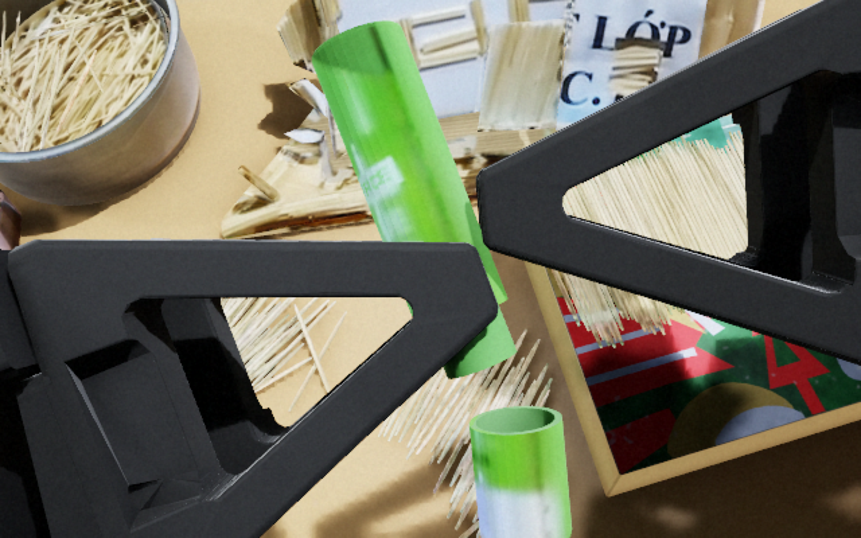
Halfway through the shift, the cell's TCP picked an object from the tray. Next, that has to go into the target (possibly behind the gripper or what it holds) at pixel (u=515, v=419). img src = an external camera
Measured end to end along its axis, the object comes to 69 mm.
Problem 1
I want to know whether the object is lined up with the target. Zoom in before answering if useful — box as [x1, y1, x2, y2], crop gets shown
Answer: [260, 88, 710, 538]
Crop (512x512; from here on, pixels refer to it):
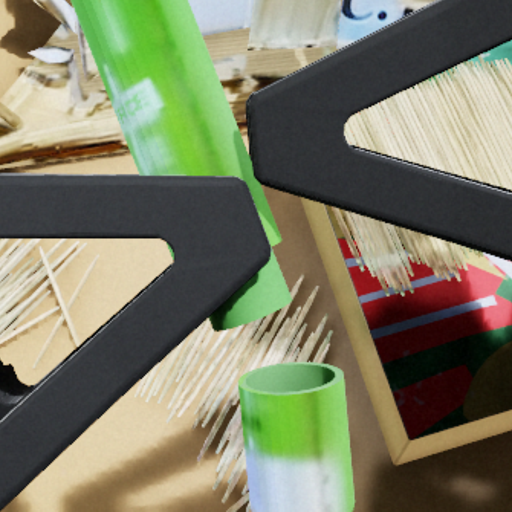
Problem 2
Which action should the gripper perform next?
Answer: Swing the object's back end 16° to the right and 5° nearer to the camera, pivoting on its leading end. Move the object 5.4 mm to the right and 3.8 mm further from the camera. Then push it straight in.
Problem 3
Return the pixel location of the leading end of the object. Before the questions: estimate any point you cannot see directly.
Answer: (253, 314)
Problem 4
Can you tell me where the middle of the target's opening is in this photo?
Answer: (290, 377)
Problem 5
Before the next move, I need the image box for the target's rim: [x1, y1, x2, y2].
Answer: [246, 364, 334, 392]
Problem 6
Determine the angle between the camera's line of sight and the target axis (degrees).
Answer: 73°
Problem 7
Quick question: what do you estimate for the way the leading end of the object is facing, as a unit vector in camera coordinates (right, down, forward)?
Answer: [0.37, 0.93, 0.01]
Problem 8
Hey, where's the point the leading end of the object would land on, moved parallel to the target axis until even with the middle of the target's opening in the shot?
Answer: (260, 386)
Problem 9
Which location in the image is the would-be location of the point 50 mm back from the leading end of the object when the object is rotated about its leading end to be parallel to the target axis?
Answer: (223, 24)
